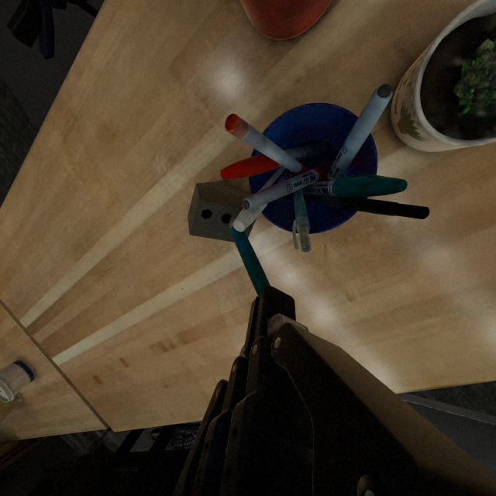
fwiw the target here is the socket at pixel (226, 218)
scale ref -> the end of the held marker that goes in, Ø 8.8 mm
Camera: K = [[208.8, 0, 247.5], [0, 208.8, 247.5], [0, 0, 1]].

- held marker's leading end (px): (230, 217)
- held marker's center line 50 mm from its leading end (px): (251, 262)
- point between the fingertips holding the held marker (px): (272, 300)
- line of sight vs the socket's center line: 31°
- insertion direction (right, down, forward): [-0.28, -0.59, 0.76]
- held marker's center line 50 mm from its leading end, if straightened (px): (246, 252)
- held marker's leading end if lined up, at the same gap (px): (229, 224)
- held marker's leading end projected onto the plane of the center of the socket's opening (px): (228, 211)

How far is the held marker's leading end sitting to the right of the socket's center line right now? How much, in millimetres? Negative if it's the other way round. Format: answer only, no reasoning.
4

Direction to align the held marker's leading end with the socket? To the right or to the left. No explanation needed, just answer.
left

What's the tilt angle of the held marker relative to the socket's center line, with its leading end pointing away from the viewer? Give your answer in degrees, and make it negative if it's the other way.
-14

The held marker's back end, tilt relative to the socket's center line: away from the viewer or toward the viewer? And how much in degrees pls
away, 14°

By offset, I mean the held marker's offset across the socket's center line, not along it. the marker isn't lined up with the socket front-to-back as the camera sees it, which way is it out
forward, toward the camera

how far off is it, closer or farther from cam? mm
closer, 6 mm
